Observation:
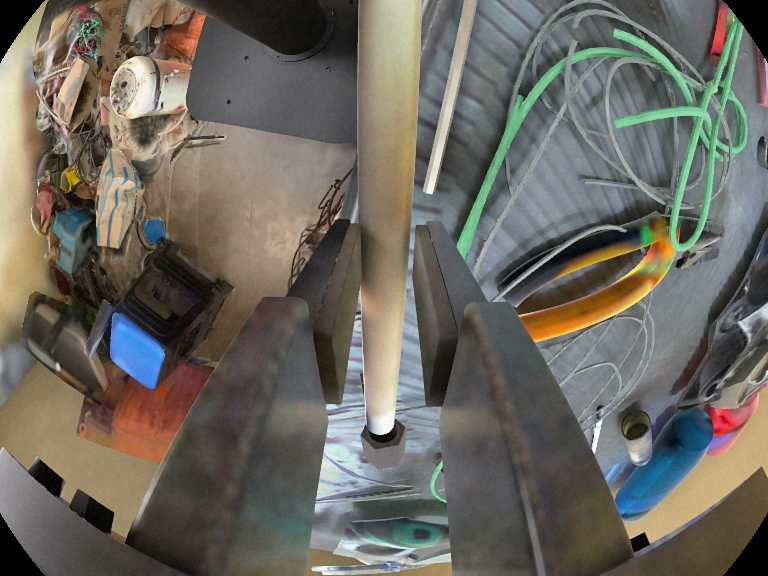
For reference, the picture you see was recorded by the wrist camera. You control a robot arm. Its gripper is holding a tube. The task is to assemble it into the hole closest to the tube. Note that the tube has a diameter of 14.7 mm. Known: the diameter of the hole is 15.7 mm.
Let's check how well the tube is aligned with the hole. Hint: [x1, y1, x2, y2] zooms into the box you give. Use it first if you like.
[300, 340, 440, 480]
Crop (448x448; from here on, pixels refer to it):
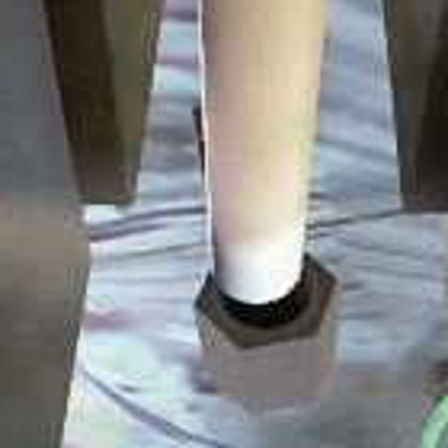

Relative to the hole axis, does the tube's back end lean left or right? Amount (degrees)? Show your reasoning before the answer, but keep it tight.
Leading end at x=256, y=266
50 mm back along its center line: x=260, y=77
If it were straight, that would be at x=235, y=48
The difference has a component of 22.2 px right
At about 7.78 px/mm, that's 22.2 / 7.78 = 2.9 mm
Its back end leans asin(2.9 / 50) = 3° that way, so its leading end points left
Final answer: 3 degrees right

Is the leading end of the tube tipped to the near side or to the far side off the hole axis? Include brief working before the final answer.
If it were straight, the tube would be seen about 35° from end-on
It's seen about 29° from end-on
Its back end leans 35 - 29 = 6° to the near side, so its leading end points to the far side
Final answer: far side

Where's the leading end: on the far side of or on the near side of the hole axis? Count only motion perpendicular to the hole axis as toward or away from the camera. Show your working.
Leading end at x=256, y=266, hole at x=265, y=291
Gap along the axis ≈ 11.4 mm
Pushed straight in, it lands at x=259, y=302
Its miss has a component of 9.7 px to the near side
Scale that way ≈ 4.66 px/mm
Offset = 9.7 / 4.66 = 2.1 mm
Final answer: near side

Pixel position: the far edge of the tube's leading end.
x=252, y=228

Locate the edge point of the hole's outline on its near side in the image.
x=269, y=329

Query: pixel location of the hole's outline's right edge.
x=311, y=287

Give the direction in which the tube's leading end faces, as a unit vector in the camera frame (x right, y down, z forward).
[-0.02, 0.81, 0.59]

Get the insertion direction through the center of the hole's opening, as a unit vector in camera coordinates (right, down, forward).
[0.05, 0.86, 0.50]
